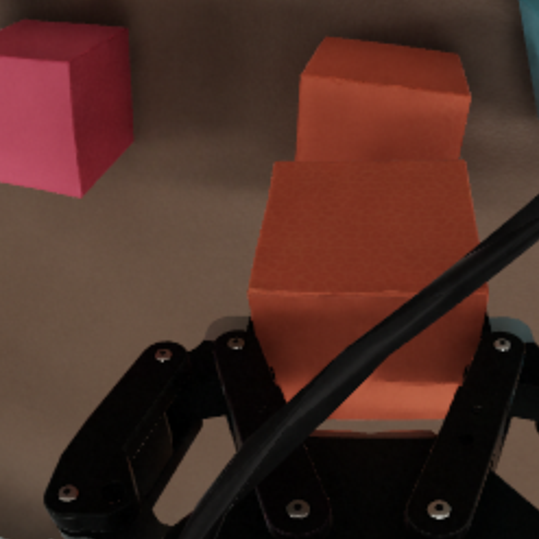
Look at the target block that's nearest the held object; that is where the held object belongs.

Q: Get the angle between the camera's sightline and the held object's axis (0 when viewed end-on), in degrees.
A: 42

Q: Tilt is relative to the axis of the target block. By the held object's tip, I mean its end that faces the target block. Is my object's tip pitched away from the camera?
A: No.

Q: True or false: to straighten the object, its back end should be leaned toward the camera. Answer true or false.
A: true

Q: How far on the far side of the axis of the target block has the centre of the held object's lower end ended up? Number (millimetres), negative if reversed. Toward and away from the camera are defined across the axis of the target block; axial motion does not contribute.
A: +13.2

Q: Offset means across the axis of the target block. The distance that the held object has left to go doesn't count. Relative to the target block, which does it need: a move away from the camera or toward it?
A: toward

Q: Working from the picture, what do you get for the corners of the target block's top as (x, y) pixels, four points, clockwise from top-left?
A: (300, 74), (472, 95), (443, 248), (290, 229)

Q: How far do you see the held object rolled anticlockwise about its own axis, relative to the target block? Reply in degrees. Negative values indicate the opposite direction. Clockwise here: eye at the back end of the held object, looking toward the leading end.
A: +6

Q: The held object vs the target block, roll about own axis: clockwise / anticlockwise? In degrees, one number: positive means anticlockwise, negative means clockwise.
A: +6

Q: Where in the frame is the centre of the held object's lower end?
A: (370, 229)

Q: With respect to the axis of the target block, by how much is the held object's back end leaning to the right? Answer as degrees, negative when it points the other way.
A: +5

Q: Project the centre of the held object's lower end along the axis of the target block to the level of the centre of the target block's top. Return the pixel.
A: (374, 198)

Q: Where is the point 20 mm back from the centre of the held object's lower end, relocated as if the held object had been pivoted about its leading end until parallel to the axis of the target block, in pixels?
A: (366, 262)

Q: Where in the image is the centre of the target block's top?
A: (376, 166)
